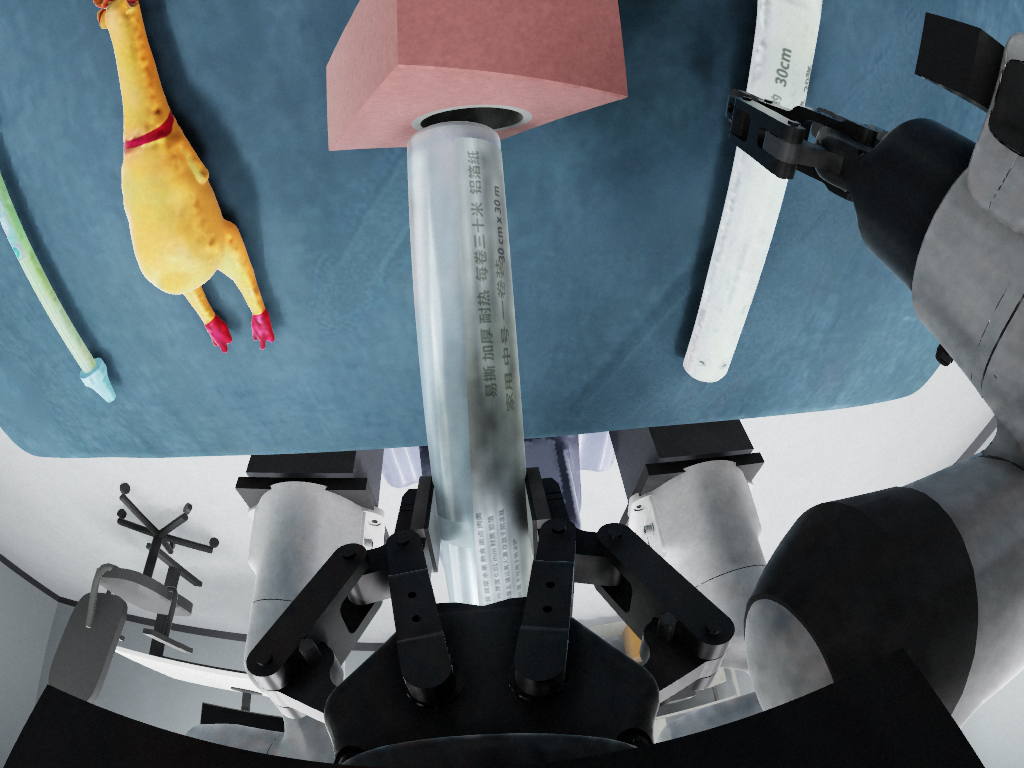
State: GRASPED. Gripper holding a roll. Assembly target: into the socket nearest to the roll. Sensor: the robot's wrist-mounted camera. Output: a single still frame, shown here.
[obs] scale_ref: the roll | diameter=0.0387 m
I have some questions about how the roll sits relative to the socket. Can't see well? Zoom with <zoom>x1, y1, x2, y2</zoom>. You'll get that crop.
<zoom>220, 20, 740, 540</zoom>
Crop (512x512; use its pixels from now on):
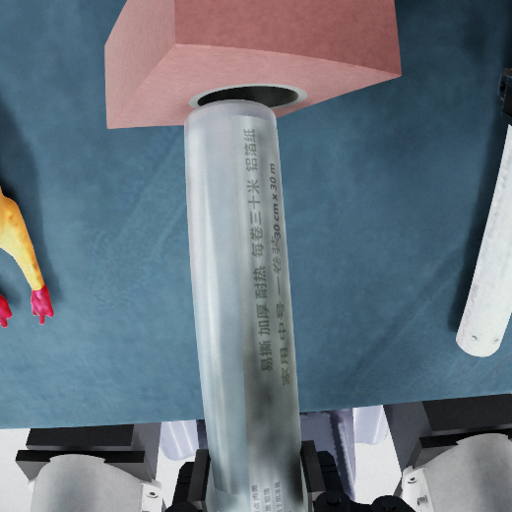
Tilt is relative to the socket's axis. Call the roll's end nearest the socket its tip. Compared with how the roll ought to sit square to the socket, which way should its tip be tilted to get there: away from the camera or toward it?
Toward it
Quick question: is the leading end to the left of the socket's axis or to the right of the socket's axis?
left
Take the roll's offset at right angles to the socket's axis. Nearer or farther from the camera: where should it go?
nearer
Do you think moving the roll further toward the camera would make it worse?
No
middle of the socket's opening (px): [248, 99]
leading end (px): [229, 117]
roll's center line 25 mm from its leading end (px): [232, 171]
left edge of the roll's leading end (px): [185, 121]
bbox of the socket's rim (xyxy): [197, 85, 298, 110]
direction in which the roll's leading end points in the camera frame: [-0.08, -0.99, -0.10]
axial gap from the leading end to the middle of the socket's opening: 6.7 mm
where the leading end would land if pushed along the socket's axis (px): [228, 102]
